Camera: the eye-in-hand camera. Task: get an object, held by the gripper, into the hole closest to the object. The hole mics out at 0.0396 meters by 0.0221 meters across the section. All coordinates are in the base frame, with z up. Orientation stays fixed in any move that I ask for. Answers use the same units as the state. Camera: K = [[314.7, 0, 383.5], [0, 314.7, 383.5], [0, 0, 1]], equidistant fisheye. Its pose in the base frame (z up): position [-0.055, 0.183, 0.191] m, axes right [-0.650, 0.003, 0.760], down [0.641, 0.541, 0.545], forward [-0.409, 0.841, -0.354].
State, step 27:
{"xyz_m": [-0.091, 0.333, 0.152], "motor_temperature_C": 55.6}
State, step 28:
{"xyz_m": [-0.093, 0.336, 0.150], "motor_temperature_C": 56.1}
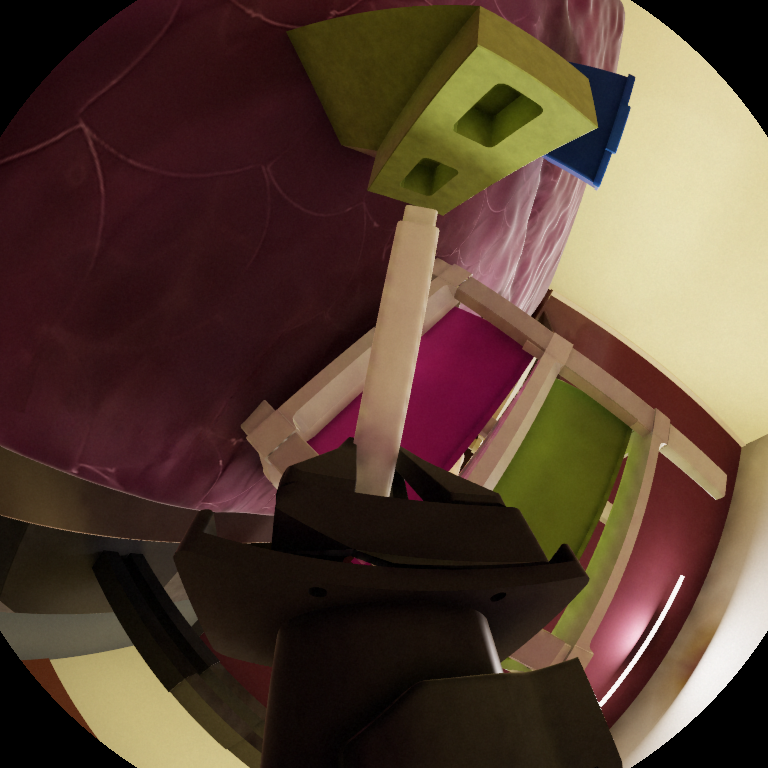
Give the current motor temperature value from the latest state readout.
56.1 C
